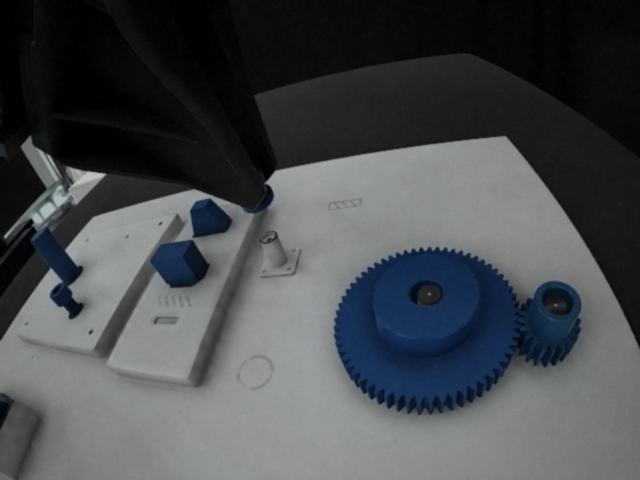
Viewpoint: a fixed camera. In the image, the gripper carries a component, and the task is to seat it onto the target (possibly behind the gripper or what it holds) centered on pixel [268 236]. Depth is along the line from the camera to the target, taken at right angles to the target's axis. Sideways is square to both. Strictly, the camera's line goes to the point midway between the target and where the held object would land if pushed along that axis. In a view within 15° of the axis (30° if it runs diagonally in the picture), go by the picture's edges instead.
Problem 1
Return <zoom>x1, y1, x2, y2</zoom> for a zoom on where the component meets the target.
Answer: <zoom>200, 150, 300, 250</zoom>
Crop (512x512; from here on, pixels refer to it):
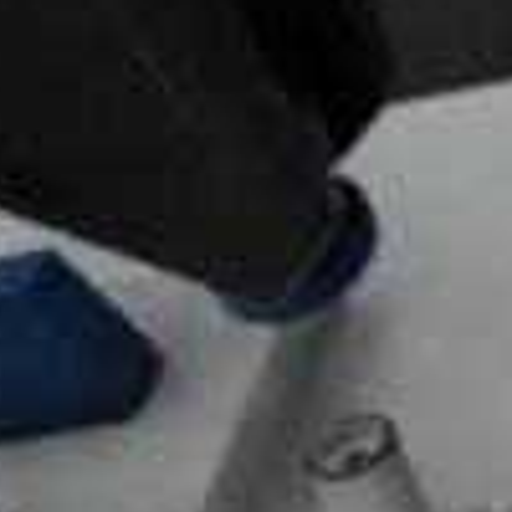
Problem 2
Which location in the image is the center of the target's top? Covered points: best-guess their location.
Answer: [348, 442]
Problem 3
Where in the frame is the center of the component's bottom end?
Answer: [297, 260]
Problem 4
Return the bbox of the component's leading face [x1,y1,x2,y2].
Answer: [216, 195, 380, 328]
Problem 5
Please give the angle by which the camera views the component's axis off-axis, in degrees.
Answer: 51
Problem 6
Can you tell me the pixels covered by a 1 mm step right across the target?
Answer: 11.6
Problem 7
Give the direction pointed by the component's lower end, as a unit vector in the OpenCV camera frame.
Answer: [0.27, 0.59, 0.76]
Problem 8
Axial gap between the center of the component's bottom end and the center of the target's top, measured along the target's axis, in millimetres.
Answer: 19 mm
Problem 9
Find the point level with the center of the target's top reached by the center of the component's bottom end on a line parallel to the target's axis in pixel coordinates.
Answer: [377, 441]
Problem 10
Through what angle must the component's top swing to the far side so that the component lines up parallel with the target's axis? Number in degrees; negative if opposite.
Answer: +11
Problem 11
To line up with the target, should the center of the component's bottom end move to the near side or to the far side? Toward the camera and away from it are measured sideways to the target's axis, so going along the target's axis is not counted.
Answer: Far side
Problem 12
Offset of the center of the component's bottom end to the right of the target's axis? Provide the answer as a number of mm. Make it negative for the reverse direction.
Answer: +2
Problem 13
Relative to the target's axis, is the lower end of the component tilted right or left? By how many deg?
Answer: 5 deg right
